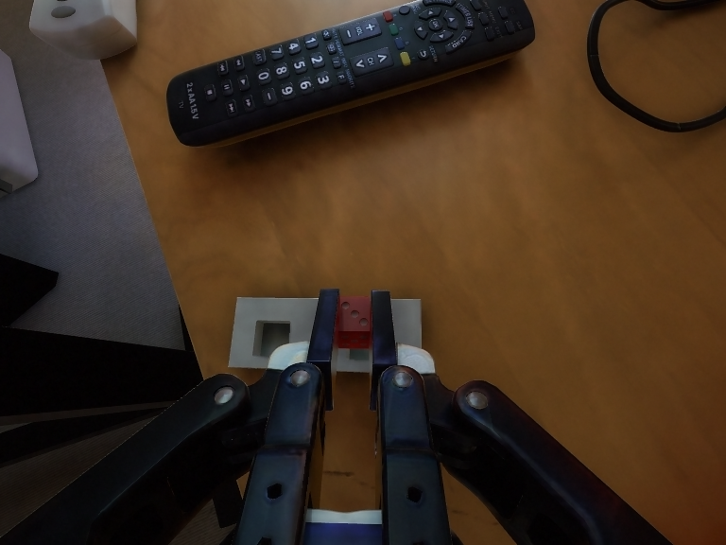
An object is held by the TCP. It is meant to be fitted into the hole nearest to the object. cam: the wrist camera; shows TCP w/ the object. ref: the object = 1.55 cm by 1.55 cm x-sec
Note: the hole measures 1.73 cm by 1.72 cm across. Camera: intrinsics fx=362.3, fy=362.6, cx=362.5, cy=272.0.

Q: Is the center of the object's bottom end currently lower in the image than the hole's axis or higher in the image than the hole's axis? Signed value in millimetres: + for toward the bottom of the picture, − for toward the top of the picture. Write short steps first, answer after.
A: Leading end at (355, 331), hole at (365, 341)
Gap along the axis ≈ 20.2 mm
Pushed straight in, it lands at (361, 336)
Its miss has a component of 4.6 px toward the top of the picture
Scale that way ≈ 2.2 px/mm
Offset = 4.6 / 2.2 = 2.1 mm
Answer: -2.1
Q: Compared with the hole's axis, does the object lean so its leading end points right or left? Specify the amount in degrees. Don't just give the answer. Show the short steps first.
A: Leading end at (355, 331)
10 mm back along its center line: (354, 320)
If it were straight, that would be at (351, 328)
The difference has a component of 3.1 px right
At about 2.58 px/mm, that's 3.1 / 2.58 = 1.2 mm
Its back end leans asin(1.2 / 10) = 7° that way, so its leading end points left
Answer: Left, 7°
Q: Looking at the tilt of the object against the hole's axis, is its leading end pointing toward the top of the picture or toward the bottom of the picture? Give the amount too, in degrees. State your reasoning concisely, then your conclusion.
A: Leading end at (355, 331)
10 mm back along its center line: (354, 320)
If it were straight, that would be at (351, 328)
The difference has a component of 8.4 px toward the top of the picture
At about 2.62 px/mm, that's 8.4 / 2.62 = 3.2 mm
Its back end leans asin(3.2 / 10) = 19° that way, so its leading end points toward the bottom of the picture
Answer: Down, 19°
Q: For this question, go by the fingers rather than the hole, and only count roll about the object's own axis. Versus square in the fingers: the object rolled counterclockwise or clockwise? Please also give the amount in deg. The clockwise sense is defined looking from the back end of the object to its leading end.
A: Counterclockwise, 1°
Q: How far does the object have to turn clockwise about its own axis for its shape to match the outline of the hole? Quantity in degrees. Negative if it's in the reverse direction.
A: 3
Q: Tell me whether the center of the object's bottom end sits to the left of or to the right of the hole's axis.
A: Left
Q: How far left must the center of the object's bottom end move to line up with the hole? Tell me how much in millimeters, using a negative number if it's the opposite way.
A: -1.9
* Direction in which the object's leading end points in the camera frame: [-0.01, 0.57, 0.82]
